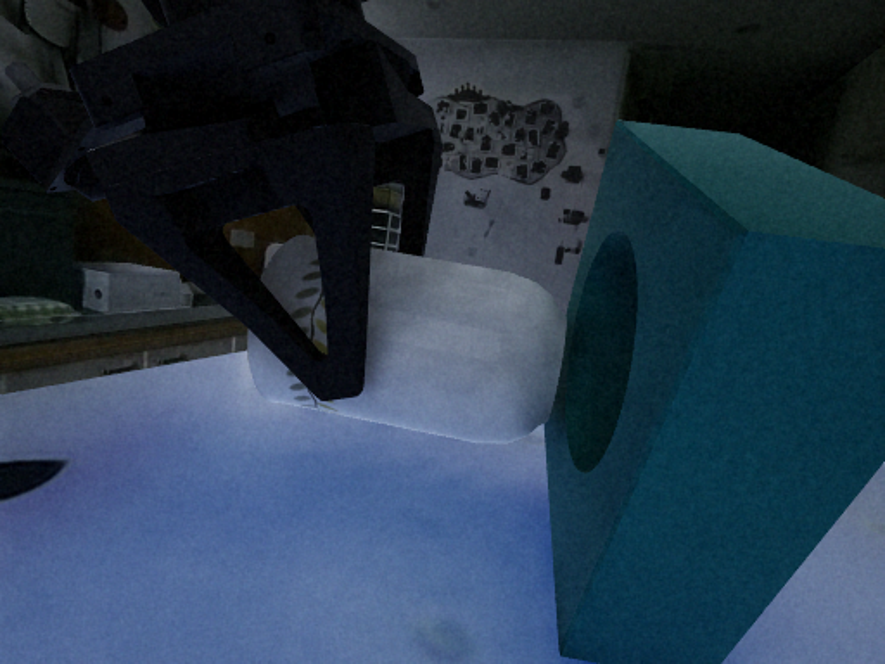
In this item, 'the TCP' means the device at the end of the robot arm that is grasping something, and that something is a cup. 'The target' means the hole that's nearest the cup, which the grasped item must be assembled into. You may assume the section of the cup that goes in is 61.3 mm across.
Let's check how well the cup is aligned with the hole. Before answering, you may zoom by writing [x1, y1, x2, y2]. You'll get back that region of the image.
[230, 124, 770, 664]
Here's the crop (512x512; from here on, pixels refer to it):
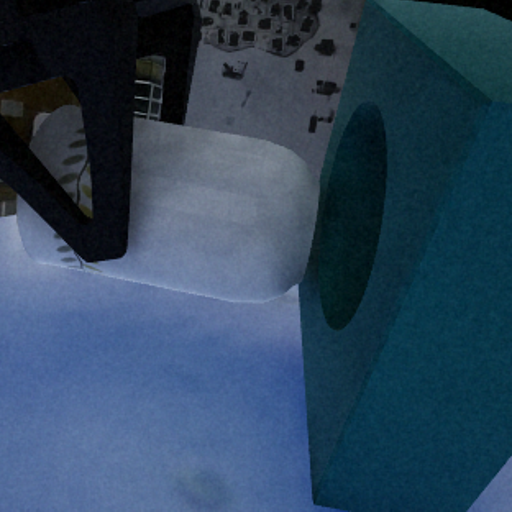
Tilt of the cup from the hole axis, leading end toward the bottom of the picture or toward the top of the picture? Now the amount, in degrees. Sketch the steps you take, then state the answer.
Leading end at (308, 231)
50 mm back along its center line: (177, 207)
If it were straight, that would be at (175, 211)
The difference has a component of 5.0 px toward the top of the picture
At about 2.63 px/mm, that's 5.0 / 2.63 = 1.9 mm
Its rear end leans asin(1.9 / 50) = 2° that way, so its leading end points toward the bottom of the picture
Answer: 2° down
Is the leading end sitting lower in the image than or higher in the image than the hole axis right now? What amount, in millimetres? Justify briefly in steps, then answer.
Leading end at (308, 231), hole at (345, 214)
Gap along the axis ≈ 2.6 mm
Pushed straight in, it lands at (315, 232)
Its miss has a component of 22.1 px toward the bottom of the picture
Scale that way ≈ 3.07 px/mm
Offset = 22.1 / 3.07 = 7.2 mm
Answer: 7.2 mm lower
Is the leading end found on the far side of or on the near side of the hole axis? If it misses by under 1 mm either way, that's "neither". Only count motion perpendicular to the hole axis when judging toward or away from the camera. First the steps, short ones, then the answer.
Leading end at (308, 231), hole at (345, 214)
Gap along the axis ≈ 2.6 mm
Pushed straight in, it lands at (315, 232)
Its miss has a component of 26.6 px to the far side
Scale that way ≈ 0.66 px/mm
Offset = 26.6 / 0.66 = 40.3 mm
Answer: Far side
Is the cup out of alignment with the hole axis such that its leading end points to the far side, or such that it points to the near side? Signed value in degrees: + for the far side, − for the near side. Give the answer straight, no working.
-4
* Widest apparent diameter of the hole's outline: 232 px
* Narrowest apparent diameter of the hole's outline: 59 px
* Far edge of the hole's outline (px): (322, 213)
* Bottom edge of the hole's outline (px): (329, 327)
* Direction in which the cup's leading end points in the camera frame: [0.97, 0.18, -0.14]
